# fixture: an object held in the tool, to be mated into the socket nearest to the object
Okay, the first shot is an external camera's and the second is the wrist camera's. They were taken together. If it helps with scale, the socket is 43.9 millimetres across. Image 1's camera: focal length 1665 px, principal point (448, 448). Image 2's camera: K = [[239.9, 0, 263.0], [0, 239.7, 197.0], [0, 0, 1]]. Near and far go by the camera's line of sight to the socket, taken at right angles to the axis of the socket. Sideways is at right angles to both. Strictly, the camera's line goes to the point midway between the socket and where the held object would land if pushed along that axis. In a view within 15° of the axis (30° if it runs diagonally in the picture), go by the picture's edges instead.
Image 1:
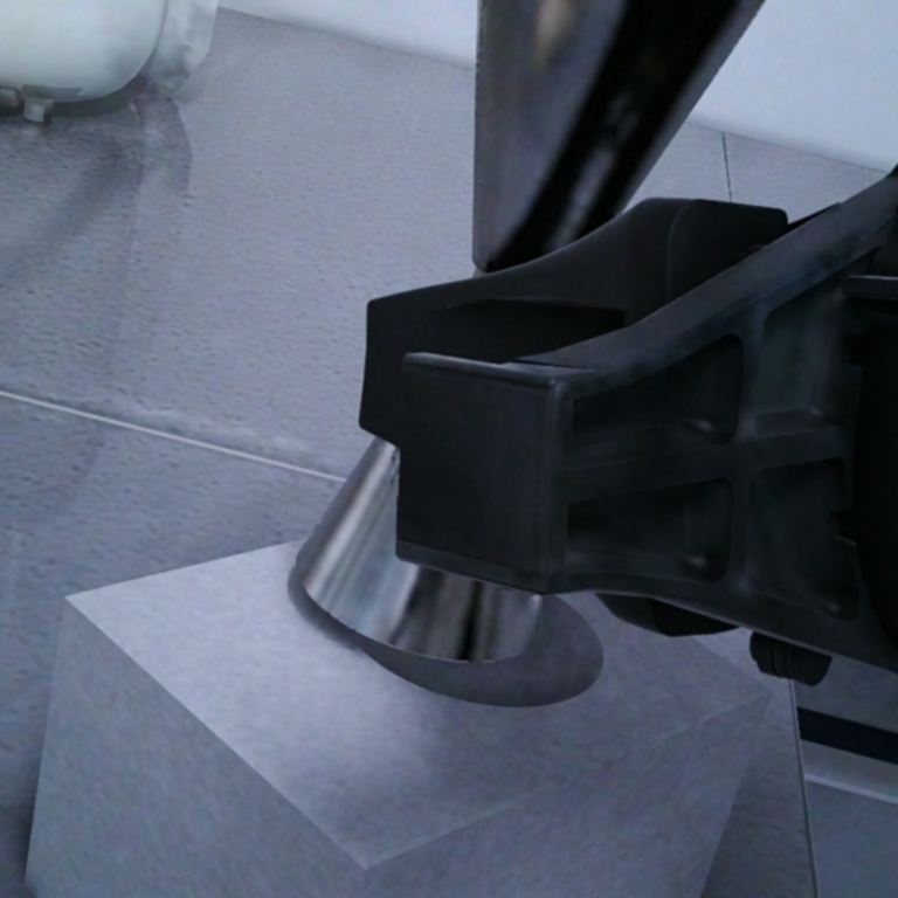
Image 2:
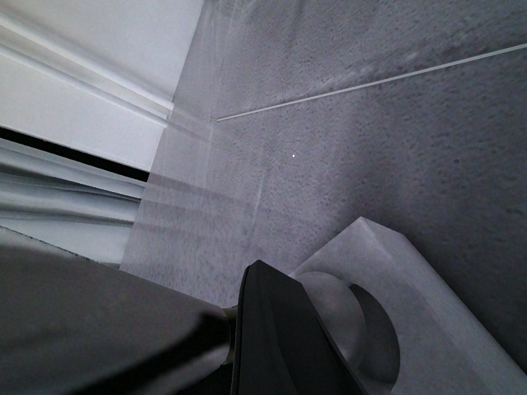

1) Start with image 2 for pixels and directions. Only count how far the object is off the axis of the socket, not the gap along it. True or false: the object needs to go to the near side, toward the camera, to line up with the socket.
True
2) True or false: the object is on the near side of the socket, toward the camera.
False
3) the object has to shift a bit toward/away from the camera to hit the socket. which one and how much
toward, 7.2 mm
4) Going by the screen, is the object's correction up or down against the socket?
The correction is down on the screen.
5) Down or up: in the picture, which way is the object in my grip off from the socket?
up
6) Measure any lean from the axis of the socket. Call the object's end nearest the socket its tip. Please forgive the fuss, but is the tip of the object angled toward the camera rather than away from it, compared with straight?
No
